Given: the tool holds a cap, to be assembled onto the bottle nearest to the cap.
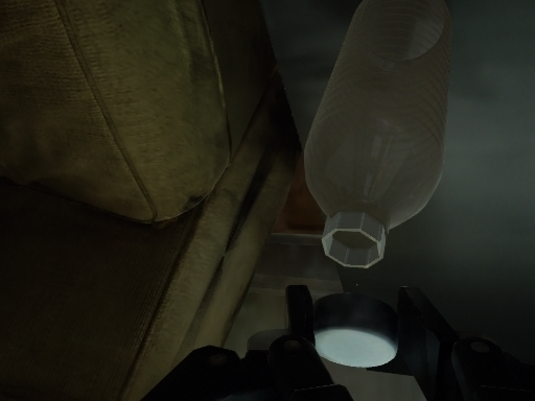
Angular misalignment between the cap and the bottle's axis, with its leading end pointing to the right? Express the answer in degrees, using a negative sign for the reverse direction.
-4
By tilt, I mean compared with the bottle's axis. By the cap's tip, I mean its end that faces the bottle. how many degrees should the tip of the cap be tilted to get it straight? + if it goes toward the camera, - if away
-3°
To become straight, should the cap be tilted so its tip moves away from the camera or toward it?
It should be tilted so its tip moves away from the camera.
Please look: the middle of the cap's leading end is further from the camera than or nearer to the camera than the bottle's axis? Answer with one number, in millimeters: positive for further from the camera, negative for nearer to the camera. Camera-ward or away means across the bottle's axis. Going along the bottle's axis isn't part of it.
1.8
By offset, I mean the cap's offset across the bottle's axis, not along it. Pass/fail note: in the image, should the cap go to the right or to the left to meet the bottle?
To the left
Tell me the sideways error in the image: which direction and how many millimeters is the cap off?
Right, 5.4 mm
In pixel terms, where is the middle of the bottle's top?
(351, 248)
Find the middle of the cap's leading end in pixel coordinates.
(354, 314)
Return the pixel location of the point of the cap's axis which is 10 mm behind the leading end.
(351, 341)
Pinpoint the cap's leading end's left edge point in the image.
(312, 307)
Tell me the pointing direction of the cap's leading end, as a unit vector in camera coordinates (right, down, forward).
[0.21, -0.74, 0.64]
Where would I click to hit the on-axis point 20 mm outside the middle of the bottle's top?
(343, 290)
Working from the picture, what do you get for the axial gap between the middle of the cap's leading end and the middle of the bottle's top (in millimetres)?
27.6 mm
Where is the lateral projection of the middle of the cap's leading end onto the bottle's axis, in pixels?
(339, 308)
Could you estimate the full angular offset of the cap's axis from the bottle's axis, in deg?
5°
